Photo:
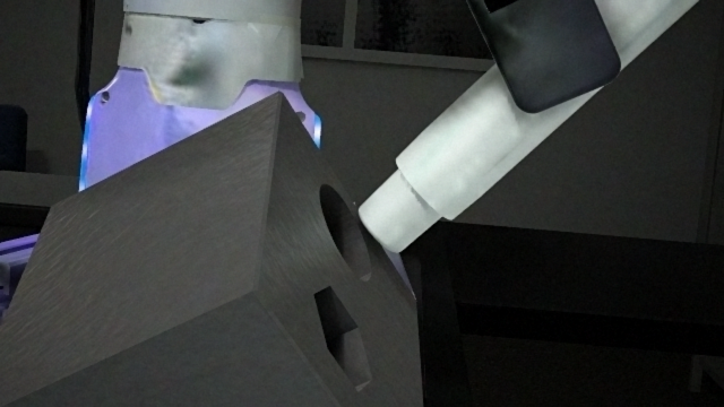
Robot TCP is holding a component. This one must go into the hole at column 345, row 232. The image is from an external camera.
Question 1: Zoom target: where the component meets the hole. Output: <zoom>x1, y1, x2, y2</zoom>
<zoom>250, 40, 580, 370</zoom>
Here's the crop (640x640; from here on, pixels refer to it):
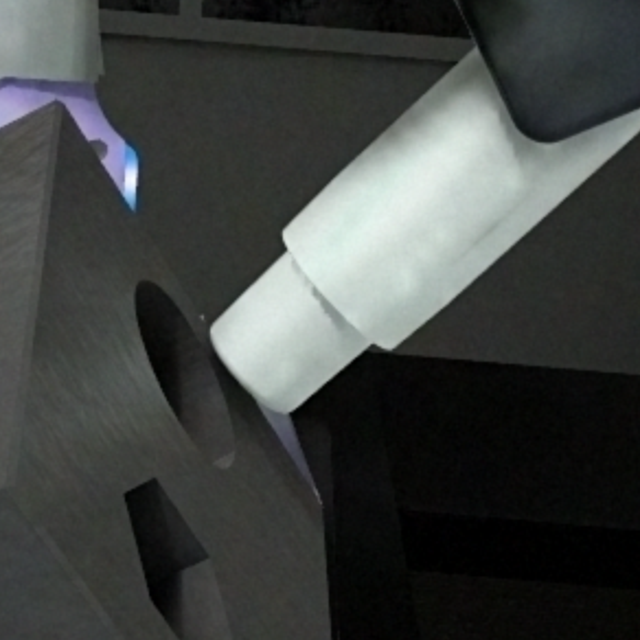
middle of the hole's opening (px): (185, 373)
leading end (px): (246, 373)
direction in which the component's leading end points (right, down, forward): [-0.71, 0.66, 0.23]
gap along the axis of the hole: 0.002 m
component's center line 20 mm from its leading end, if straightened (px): (406, 299)
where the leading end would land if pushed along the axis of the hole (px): (229, 381)
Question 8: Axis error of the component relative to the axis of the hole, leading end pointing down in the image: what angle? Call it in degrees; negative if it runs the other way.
17
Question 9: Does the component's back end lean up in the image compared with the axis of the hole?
yes
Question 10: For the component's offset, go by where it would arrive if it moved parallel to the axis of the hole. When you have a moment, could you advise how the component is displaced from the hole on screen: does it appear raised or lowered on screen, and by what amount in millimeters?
Lowered, 3 mm
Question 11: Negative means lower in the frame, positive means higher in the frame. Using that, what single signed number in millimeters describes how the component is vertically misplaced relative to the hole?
-3 mm
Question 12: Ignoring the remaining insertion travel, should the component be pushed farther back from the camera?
No.
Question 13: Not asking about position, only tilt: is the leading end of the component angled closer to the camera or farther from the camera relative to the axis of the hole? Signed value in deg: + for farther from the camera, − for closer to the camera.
0
